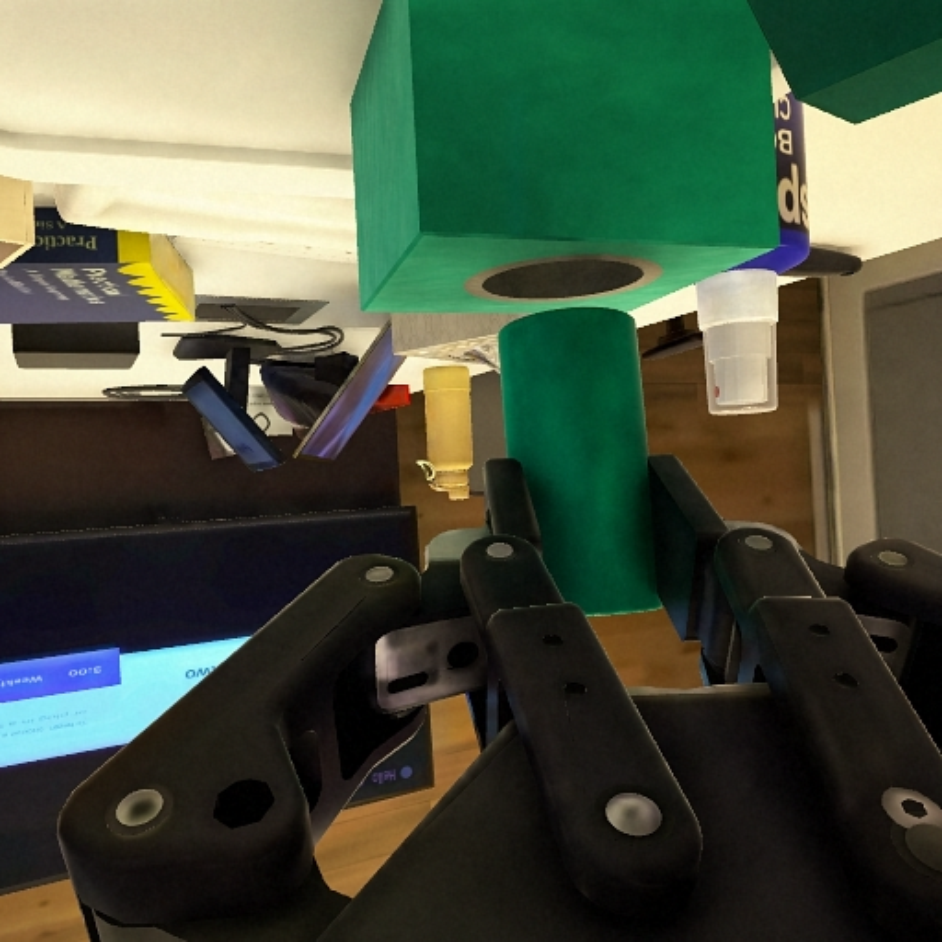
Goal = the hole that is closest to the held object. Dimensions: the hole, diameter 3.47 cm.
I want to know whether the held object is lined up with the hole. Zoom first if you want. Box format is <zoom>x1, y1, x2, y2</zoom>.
<zoom>270, 50, 840, 620</zoom>
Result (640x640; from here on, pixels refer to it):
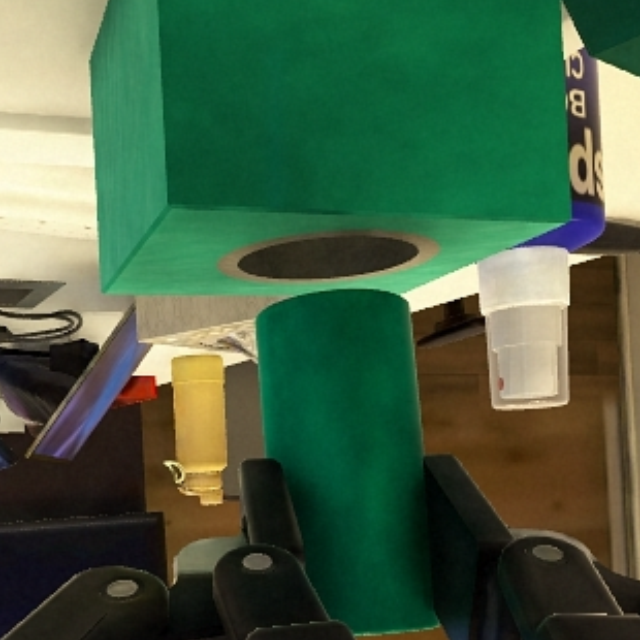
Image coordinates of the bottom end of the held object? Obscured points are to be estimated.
[331, 312]
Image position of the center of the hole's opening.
[327, 259]
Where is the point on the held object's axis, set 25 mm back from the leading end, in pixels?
[342, 442]
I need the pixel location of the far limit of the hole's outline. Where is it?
[328, 278]
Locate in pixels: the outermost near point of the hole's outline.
[325, 237]
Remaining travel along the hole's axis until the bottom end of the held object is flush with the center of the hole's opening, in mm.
10.8 mm
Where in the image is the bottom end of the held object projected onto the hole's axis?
[329, 315]
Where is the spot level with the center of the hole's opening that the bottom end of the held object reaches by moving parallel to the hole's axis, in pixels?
[328, 256]
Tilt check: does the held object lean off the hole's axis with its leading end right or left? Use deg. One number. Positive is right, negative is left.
-2
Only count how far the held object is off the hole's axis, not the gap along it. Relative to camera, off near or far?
Near
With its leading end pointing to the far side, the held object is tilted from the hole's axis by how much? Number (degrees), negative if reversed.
7
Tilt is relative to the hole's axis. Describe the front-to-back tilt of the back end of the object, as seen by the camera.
Leaning toward the camera
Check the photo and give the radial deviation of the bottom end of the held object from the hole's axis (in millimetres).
3.2 mm
